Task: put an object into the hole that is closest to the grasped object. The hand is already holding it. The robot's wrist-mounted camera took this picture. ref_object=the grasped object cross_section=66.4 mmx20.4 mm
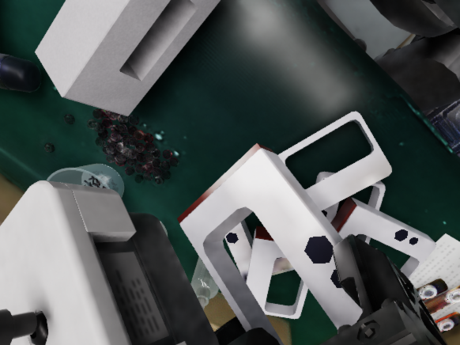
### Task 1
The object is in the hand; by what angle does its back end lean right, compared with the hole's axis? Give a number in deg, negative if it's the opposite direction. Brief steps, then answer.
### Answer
Leading end at (223, 184)
50 mm back along its center line: (272, 258)
If it were straight, that would be at (276, 256)
The difference has a component of 3.3 px left
At about 1.9 px/mm, that's 3.3 / 1.9 = 1.7 mm
Its back end leans asin(1.7 / 50) = 2° that way, so its leading end points right
So: -2
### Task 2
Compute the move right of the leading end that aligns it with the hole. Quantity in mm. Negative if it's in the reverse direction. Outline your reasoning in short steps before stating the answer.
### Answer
Leading end at (223, 184), hole at (158, 39)
Gap along the axis ≈ 118.6 mm
Pushed straight in, it lands at (126, 52)
Its miss has a component of 32.6 px left
Scale that way ≈ 1.44 px/mm
Offset = 32.6 / 1.44 = 22.6 mm
So: 22.6
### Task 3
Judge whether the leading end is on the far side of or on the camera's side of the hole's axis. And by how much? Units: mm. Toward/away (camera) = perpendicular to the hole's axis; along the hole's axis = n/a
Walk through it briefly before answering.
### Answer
Leading end at (223, 184), hole at (158, 39)
Gap along the axis ≈ 118.6 mm
Pushed straight in, it lands at (126, 52)
Its miss has a component of 9.6 px towards the camera
Scale that way ≈ 1.19 px/mm
Offset = 9.6 / 1.19 = 8.1 mm
So: Camera's side, 8.1 mm
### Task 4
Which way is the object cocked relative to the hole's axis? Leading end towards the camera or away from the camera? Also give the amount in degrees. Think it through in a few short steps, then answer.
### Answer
If it were straight, the object would be seen about 71° from end-on
It's seen about 68° from end-on
Its back end leans 71 - 68 = 3° towards the camera, so its leading end points away from the camera
So: Away, 3 degrees
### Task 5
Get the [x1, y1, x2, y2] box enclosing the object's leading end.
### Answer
[176, 142, 271, 218]
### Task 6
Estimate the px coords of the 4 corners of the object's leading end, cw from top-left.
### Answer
(176, 218), (256, 142), (271, 149), (196, 217)
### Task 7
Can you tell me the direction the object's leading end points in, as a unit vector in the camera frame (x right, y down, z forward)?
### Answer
[-0.54, -0.78, 0.33]
